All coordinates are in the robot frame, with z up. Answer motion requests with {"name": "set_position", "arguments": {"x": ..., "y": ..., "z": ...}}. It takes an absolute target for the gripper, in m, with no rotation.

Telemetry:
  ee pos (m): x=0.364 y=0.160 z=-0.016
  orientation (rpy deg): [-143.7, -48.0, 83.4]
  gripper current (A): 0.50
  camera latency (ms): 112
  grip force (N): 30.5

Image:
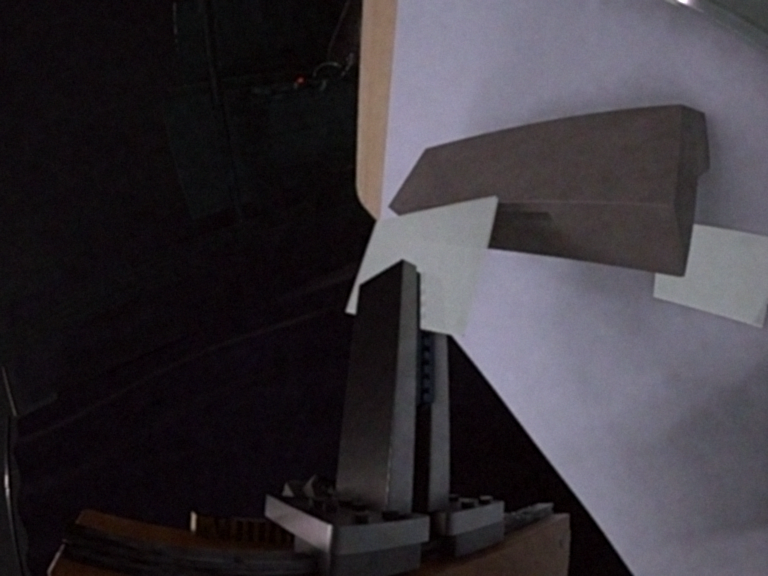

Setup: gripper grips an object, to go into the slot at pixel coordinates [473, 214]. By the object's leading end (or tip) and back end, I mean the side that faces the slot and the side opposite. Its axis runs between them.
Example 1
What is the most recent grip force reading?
30.5 N
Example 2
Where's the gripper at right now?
x=0.364 y=0.160 z=-0.016
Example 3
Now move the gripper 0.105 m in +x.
{"name": "set_position", "arguments": {"x": 0.469, "y": 0.160, "z": -0.016}}
